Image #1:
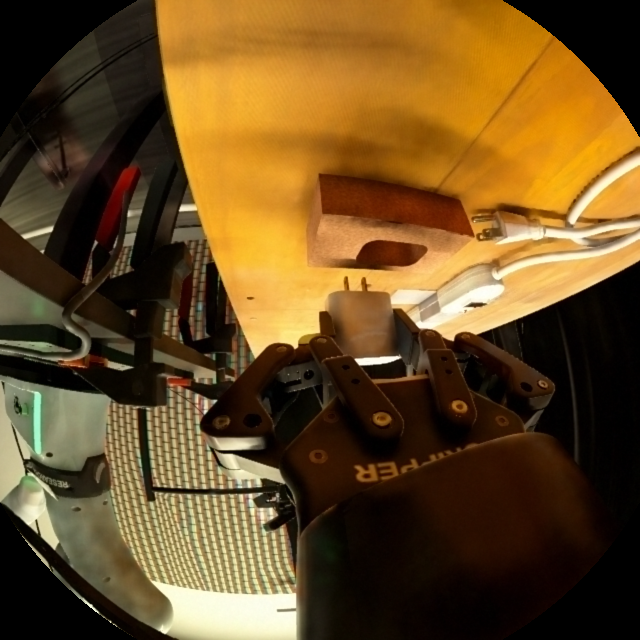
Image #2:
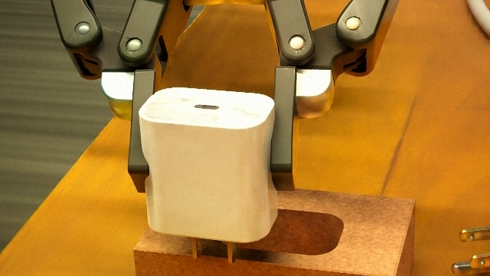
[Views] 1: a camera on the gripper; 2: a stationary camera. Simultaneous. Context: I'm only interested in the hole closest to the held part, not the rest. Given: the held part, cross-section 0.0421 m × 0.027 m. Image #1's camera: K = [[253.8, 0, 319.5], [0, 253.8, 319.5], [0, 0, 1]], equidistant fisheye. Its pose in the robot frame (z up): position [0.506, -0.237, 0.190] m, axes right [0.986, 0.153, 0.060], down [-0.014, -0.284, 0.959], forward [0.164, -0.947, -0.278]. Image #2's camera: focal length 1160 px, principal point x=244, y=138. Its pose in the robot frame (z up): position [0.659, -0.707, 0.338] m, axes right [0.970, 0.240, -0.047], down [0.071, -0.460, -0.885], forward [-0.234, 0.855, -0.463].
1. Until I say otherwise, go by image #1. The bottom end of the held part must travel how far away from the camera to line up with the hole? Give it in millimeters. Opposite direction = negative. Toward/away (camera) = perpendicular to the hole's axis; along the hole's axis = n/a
-18.0

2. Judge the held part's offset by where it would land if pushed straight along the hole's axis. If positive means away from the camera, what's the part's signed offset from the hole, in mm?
+18.0 mm

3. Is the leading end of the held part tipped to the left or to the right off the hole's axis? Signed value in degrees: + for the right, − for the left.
-1

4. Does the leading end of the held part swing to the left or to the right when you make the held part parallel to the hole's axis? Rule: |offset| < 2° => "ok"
ok

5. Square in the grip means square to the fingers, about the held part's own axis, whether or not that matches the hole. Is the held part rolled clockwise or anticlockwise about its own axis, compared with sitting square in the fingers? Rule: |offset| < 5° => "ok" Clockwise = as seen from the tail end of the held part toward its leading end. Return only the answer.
Clockwise

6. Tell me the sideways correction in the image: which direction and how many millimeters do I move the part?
Right, 26.9 mm

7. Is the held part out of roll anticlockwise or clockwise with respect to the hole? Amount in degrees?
Clockwise, 1°
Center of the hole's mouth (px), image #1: x=392, y=254
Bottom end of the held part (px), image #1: x=354, y=277
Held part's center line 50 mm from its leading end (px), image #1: x=363, y=349
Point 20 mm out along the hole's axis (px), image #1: x=398, y=284
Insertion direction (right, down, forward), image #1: [-0.06, -0.96, 0.28]
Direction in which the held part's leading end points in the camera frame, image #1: [-0.07, -0.95, 0.30]
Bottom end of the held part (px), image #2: x=215, y=258
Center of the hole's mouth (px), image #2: x=281, y=229
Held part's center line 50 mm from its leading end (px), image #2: x=208, y=127
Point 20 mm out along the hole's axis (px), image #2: x=279, y=182
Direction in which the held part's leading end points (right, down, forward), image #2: [0.04, 0.90, 0.44]
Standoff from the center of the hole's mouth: 3.4 mm
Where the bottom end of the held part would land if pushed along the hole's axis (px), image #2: x=215, y=267
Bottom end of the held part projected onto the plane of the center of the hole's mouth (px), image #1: x=353, y=273
